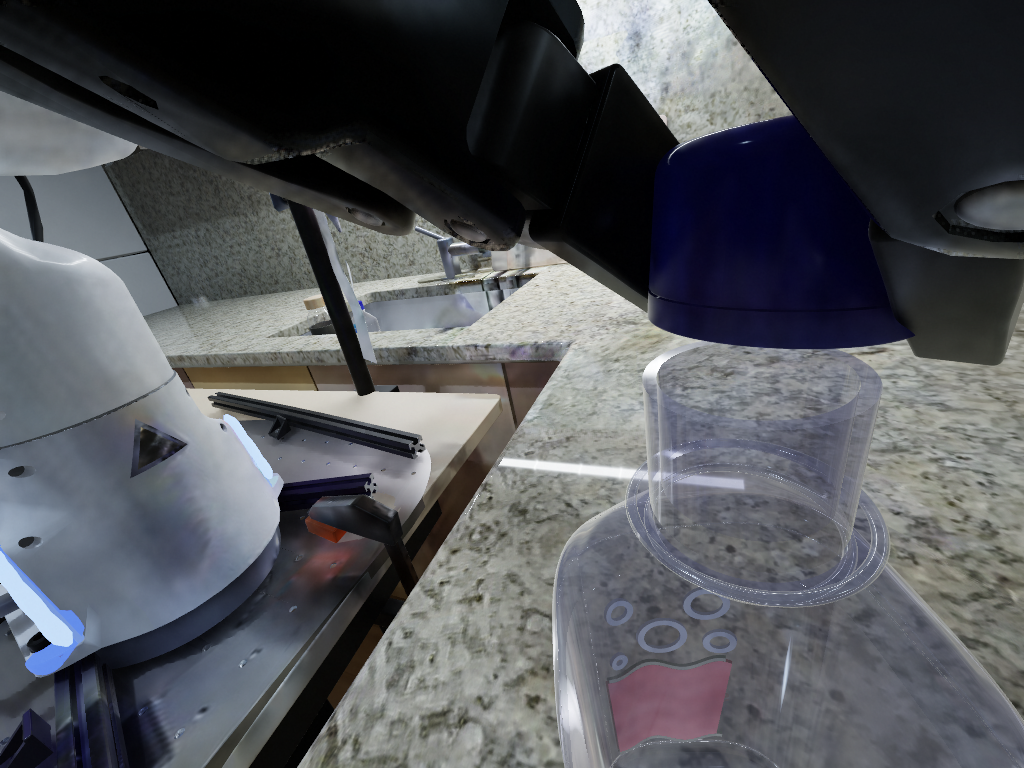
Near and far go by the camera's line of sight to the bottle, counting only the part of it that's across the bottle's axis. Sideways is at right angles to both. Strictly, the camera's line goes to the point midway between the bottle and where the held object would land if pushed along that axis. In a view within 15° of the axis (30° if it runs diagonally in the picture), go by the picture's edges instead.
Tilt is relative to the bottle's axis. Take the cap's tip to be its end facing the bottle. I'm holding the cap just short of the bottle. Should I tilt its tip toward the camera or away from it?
Away from the camera.
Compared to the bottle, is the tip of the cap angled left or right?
Left.
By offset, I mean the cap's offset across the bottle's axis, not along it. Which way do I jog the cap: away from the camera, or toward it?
toward
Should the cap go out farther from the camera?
No
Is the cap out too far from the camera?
Yes
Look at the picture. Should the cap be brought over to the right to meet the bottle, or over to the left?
left
